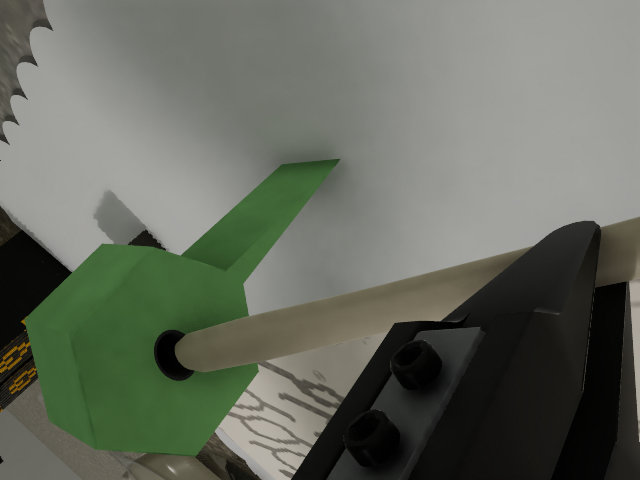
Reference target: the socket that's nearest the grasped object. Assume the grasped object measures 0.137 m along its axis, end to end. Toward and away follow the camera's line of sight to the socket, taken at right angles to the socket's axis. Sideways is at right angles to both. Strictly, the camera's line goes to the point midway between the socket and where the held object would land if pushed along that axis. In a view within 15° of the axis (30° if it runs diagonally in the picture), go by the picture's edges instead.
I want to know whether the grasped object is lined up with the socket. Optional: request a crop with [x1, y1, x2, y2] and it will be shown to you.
[110, 290, 300, 480]
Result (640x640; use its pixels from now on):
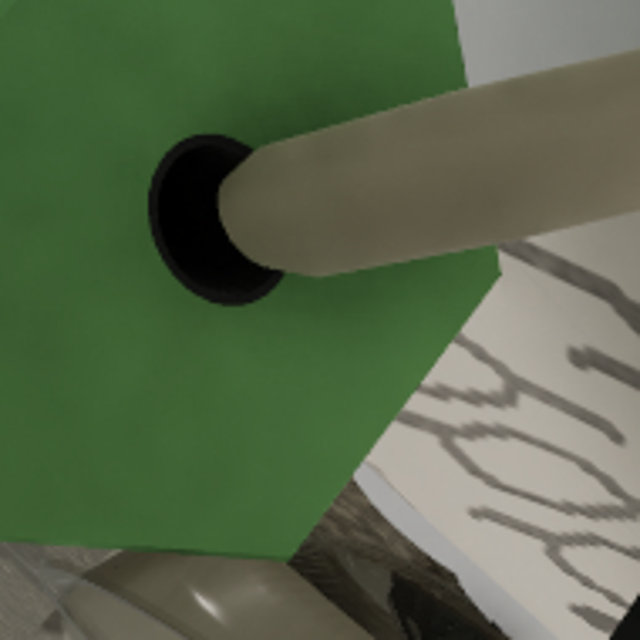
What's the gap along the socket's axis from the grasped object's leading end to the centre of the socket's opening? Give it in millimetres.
4 mm
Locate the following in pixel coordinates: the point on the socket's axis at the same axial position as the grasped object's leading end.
(249, 228)
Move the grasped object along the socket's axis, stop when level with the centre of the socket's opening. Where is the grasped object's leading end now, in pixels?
(224, 214)
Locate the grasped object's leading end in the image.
(250, 221)
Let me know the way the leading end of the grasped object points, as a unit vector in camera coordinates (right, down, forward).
[-0.73, 0.26, 0.63]
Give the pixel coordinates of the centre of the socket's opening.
(223, 220)
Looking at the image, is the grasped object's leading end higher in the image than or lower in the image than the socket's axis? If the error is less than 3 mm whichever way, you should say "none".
none
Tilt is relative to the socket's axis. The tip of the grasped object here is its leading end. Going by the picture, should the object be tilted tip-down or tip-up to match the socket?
tip-up
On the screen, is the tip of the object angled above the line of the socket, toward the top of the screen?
No
